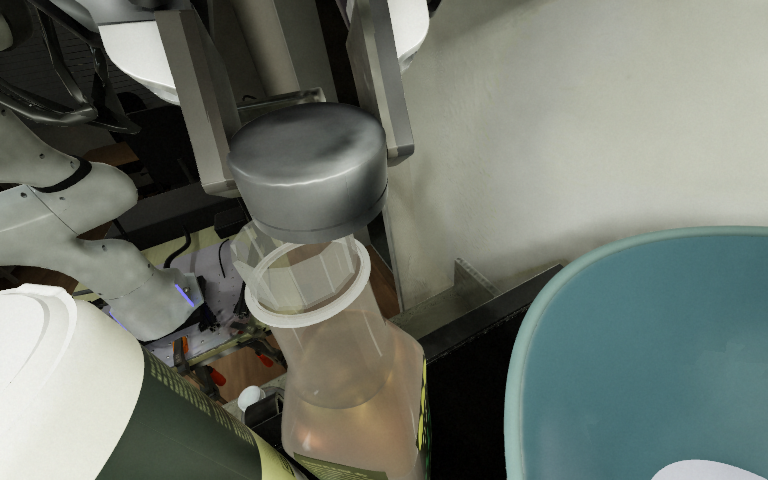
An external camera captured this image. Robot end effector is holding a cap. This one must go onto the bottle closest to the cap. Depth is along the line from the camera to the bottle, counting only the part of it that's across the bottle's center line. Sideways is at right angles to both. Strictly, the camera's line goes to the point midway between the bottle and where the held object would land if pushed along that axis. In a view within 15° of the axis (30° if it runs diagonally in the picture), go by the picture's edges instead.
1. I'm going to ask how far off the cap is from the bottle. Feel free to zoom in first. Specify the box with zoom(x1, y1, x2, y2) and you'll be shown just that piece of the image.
zoom(130, 100, 420, 390)
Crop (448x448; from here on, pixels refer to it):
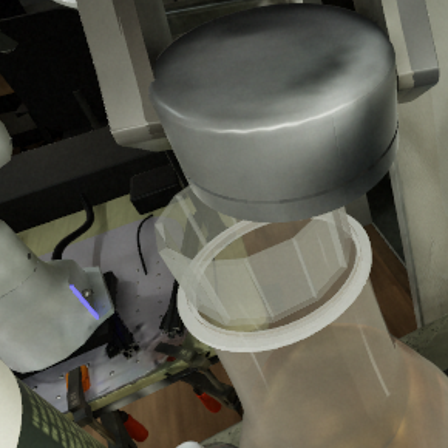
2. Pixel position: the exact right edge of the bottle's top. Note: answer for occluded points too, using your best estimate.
(333, 172)
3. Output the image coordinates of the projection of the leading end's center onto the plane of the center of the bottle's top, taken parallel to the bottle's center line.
(303, 172)
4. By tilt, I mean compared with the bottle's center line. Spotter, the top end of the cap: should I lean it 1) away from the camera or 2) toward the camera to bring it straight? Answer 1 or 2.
1
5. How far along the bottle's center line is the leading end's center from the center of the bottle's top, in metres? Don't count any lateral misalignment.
0.006 m
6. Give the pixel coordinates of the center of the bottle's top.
(247, 201)
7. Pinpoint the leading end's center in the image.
(295, 145)
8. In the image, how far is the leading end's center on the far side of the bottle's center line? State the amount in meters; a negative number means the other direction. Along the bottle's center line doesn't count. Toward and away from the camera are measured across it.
0.003
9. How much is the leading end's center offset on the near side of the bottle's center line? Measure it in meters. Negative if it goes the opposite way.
-0.003
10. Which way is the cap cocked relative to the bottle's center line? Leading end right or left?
Left
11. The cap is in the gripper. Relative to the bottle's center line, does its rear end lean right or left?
Right
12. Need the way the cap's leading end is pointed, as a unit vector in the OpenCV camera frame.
[0.01, 0.67, 0.74]
